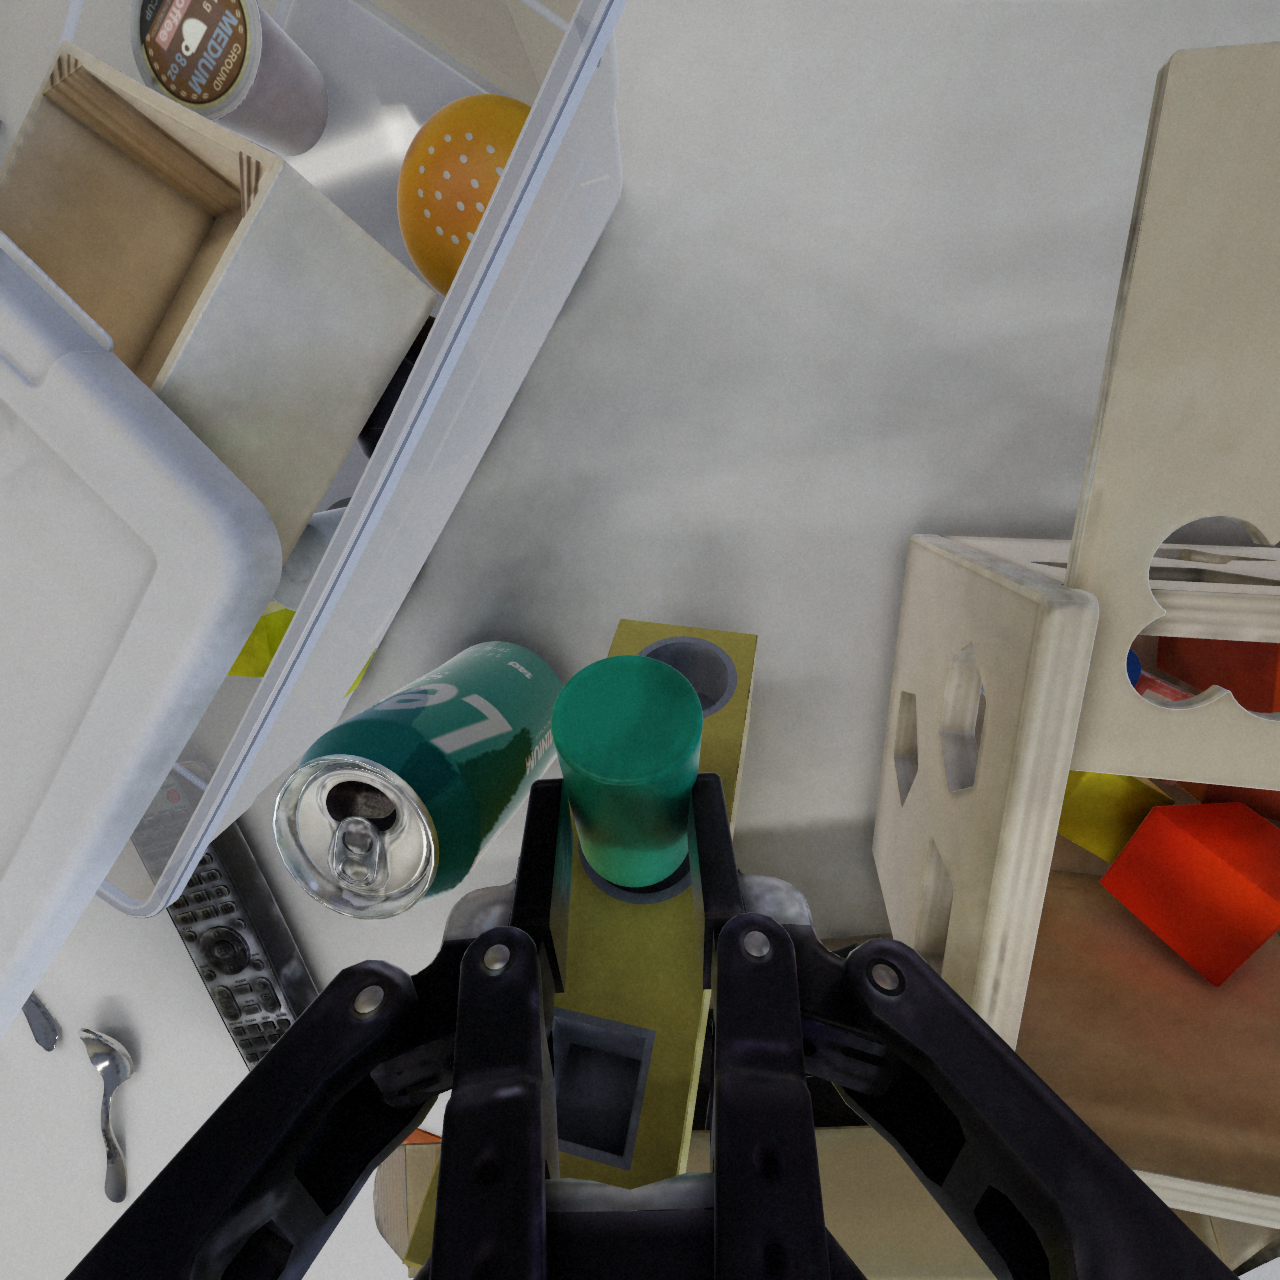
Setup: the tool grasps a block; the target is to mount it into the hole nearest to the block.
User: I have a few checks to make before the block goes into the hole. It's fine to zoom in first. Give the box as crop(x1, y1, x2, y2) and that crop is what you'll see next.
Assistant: crop(470, 570, 820, 920)
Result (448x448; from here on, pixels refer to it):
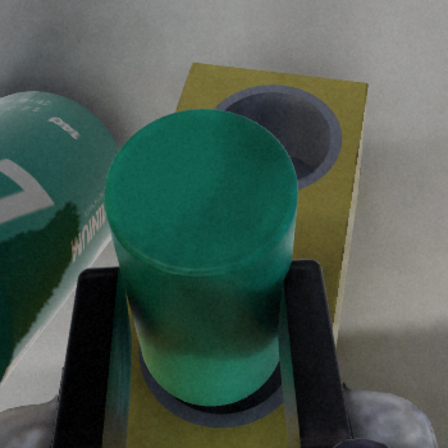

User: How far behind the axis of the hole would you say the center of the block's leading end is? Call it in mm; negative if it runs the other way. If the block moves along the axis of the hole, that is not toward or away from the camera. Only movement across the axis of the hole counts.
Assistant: -0.4

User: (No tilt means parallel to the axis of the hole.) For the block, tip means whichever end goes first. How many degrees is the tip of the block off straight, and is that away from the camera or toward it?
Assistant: 5°, away from the camera

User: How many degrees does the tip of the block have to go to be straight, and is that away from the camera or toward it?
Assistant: 5°, toward the camera
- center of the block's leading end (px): [212, 334]
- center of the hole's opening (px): [222, 342]
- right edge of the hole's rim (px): [293, 332]
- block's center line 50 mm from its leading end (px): [201, 215]
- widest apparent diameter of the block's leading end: 143 px
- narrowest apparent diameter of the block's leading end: 138 px
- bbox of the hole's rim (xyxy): [151, 279, 294, 414]
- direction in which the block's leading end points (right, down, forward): [0.03, 0.61, 0.79]
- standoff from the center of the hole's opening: 5.0 mm
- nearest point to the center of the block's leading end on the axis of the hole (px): [221, 331]
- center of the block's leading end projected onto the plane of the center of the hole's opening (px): [213, 345]
